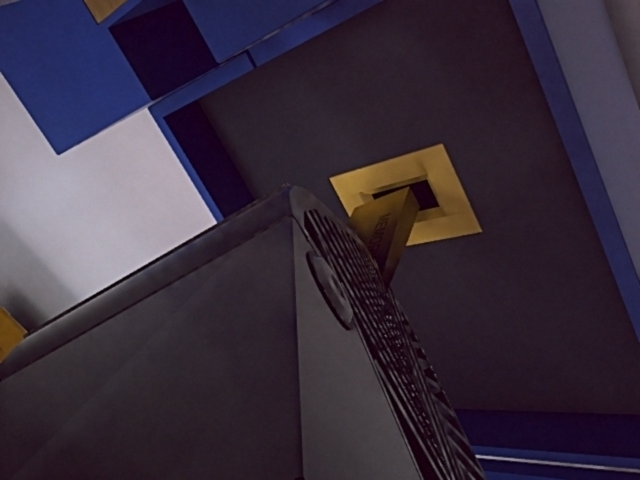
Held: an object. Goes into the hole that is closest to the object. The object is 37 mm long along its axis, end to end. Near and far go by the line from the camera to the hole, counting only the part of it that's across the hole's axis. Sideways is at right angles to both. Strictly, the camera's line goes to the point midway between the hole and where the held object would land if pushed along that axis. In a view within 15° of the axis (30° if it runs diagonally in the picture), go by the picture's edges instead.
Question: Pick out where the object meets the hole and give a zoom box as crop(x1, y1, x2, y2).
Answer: crop(270, 80, 460, 270)
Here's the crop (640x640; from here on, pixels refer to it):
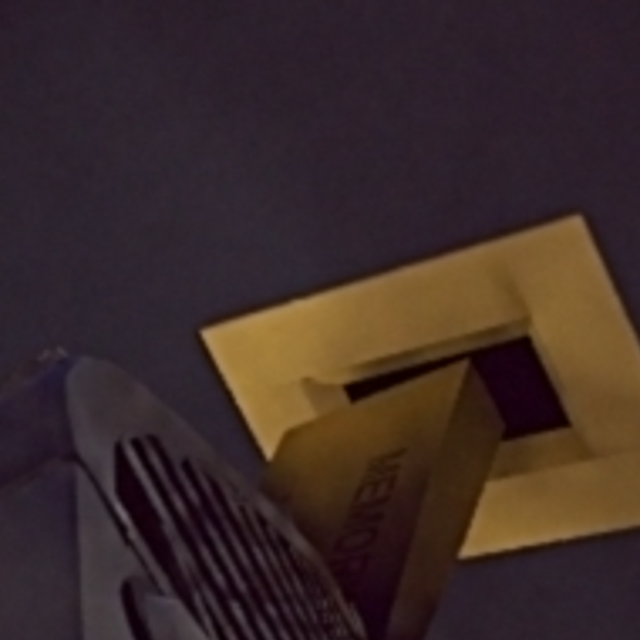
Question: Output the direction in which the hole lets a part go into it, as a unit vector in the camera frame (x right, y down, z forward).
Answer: [0.51, -0.53, 0.68]
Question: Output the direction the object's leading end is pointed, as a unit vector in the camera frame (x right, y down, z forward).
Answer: [0.28, -0.49, 0.82]
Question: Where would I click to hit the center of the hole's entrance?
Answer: (442, 417)
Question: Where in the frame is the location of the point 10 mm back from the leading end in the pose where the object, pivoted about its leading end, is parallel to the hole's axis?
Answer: (309, 524)
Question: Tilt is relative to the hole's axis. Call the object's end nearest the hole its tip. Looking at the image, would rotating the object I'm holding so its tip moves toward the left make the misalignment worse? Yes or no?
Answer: Yes
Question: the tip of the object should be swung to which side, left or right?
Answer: right
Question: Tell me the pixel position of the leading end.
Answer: (393, 428)
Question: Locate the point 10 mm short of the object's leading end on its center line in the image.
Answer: (356, 517)
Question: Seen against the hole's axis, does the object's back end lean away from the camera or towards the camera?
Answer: towards
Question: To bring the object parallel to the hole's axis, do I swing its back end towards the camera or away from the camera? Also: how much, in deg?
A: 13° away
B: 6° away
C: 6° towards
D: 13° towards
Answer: A
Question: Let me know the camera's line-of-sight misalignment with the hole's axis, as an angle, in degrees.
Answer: 39
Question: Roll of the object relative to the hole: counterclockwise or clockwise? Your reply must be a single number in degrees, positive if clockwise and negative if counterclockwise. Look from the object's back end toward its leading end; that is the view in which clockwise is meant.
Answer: -1
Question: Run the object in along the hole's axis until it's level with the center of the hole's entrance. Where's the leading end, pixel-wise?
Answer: (419, 397)
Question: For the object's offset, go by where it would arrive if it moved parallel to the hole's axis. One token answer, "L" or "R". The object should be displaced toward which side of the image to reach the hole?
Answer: R
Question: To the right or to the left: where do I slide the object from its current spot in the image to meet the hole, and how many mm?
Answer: To the right, 1.7 mm
